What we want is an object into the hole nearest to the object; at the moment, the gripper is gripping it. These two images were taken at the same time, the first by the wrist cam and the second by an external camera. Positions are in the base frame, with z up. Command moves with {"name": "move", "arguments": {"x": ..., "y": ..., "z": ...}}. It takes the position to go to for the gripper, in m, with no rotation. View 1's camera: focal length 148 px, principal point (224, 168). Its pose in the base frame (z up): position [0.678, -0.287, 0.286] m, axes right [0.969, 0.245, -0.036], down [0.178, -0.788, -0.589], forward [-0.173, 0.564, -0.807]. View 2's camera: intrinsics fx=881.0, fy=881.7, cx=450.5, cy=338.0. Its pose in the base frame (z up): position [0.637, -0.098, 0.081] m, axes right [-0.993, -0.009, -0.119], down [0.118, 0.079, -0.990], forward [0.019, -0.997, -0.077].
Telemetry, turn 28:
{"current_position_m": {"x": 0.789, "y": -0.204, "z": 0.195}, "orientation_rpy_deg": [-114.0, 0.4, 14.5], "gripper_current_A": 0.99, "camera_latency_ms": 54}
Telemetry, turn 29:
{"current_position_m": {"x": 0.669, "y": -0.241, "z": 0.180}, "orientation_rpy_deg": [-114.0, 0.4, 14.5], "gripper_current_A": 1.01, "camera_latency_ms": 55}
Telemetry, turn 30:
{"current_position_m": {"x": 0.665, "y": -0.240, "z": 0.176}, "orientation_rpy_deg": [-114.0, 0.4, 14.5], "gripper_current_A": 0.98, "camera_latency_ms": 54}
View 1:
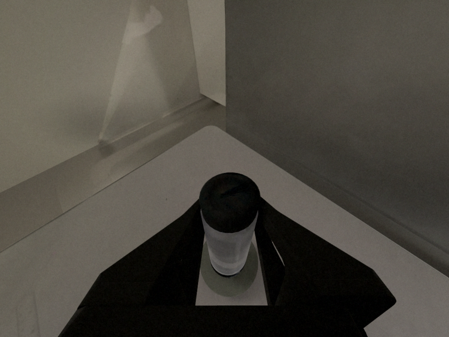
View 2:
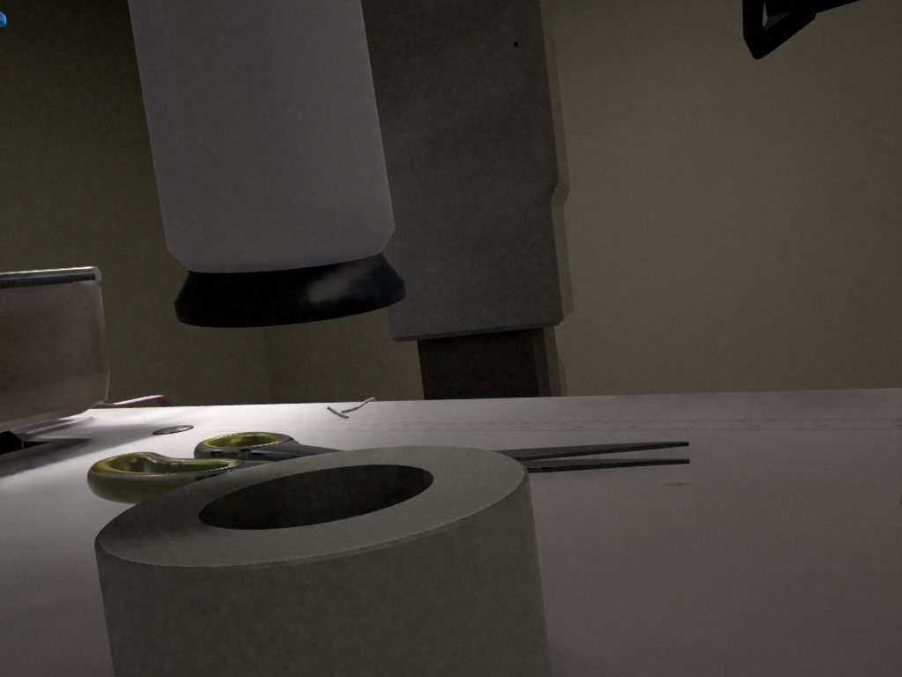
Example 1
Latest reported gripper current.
0.98 A

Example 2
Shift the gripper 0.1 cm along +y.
{"name": "move", "arguments": {"x": 0.665, "y": -0.239, "z": 0.176}}

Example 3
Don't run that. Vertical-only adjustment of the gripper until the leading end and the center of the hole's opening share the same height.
{"name": "move", "arguments": {"x": 0.665, "y": -0.240, "z": 0.139}}

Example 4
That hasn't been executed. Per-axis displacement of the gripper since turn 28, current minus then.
{"x": -0.124, "y": -0.036, "z": -0.019}
